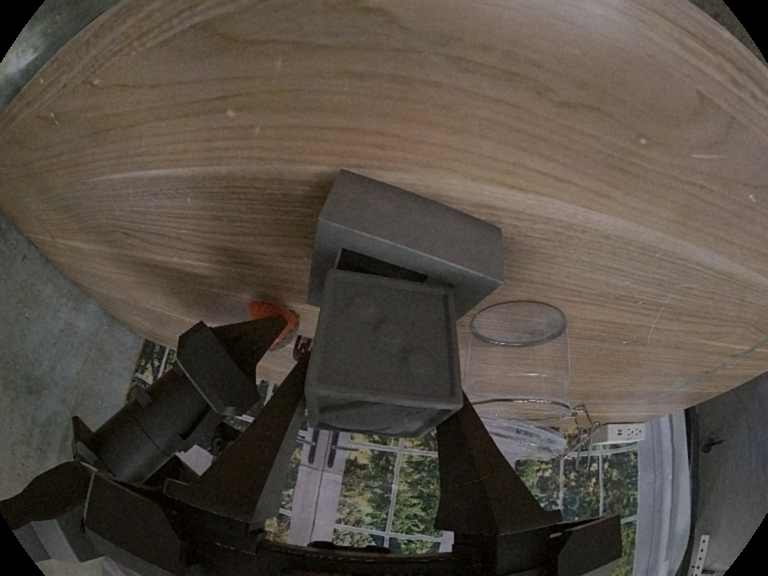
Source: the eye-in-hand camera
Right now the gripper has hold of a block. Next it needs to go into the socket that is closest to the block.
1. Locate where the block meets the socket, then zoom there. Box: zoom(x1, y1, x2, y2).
zoom(260, 220, 540, 500)
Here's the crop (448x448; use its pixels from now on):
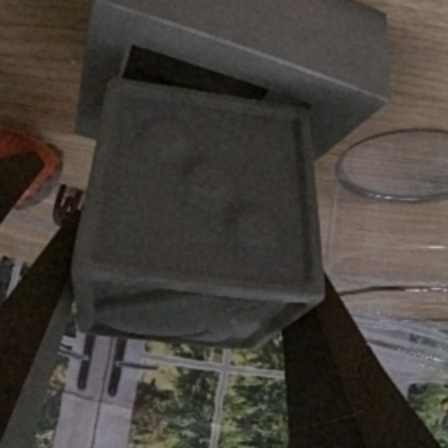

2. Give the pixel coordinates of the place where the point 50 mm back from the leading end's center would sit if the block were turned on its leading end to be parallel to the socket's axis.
(157, 309)

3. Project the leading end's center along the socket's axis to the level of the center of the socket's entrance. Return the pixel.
(200, 115)

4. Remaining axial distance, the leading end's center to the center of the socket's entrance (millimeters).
12.1 mm

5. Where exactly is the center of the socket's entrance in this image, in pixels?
(196, 119)

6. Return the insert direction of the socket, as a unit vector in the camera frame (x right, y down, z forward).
[0.19, -0.84, 0.52]

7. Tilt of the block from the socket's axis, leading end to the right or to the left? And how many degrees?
Left, 7°

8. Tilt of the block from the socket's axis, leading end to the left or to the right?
Left

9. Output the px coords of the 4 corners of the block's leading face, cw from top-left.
(109, 74), (308, 106), (253, 202), (102, 181)

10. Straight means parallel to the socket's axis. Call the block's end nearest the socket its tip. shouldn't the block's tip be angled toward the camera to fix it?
yes

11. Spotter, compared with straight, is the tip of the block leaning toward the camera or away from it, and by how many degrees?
Away from the camera, 10°

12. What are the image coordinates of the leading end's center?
(193, 149)

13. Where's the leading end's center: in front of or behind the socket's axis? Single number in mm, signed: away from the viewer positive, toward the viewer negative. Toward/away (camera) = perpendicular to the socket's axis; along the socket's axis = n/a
-2.5

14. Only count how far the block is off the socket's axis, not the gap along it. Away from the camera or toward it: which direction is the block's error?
Toward the camera.

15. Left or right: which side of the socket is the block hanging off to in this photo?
right

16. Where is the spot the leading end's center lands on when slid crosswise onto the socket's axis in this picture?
(189, 151)

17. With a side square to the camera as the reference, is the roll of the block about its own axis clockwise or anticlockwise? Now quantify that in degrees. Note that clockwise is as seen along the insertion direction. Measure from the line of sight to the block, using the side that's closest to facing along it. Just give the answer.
Clockwise, 8°

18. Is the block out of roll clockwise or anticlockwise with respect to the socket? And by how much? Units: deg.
Anticlockwise, 6°

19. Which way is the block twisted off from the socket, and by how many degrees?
Counterclockwise, 6°
